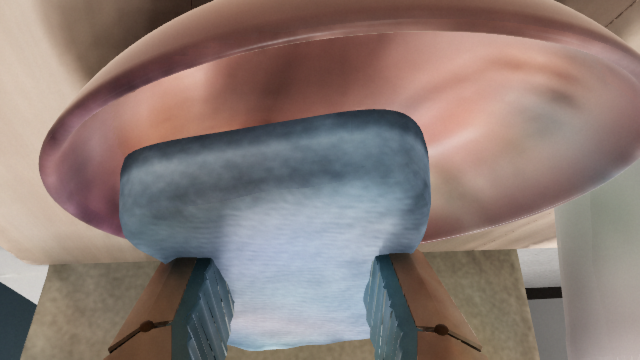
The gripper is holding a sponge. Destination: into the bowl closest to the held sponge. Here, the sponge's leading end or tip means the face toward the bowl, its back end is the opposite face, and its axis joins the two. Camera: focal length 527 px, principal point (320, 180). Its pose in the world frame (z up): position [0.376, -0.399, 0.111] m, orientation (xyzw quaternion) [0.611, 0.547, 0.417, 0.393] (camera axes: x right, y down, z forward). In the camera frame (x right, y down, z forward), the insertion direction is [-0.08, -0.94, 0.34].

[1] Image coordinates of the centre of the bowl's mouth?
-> (349, 196)
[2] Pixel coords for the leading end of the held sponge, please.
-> (295, 238)
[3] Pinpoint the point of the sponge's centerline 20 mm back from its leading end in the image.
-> (297, 297)
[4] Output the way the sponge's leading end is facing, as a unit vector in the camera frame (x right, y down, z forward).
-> [-0.06, -0.85, 0.53]
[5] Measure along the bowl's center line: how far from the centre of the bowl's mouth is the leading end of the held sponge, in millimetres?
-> 18.9 mm
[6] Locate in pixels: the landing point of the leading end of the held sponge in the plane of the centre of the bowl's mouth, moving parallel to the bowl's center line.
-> (291, 184)
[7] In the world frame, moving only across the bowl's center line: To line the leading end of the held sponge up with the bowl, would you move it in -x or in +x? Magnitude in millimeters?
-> +x, 18.7 mm
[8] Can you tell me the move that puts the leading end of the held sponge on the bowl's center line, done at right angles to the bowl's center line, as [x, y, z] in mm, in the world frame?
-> [18.7, 19.7, 0.0]
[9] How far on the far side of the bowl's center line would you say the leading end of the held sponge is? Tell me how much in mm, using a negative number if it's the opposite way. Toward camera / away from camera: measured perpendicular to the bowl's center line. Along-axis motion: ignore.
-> -18.2
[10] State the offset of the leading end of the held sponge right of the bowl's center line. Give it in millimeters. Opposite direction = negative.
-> -20.1
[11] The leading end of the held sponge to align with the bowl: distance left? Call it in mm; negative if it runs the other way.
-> -20.1
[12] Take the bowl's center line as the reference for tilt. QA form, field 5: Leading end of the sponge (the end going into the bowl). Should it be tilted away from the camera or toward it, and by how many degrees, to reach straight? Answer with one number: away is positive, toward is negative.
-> -12°
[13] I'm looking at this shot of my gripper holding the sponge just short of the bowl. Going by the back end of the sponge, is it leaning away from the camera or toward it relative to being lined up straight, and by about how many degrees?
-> Toward the camera, 12°
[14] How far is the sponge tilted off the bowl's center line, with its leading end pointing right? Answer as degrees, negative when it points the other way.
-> +1
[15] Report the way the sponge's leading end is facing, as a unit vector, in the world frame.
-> [0.21, 0.01, -0.98]
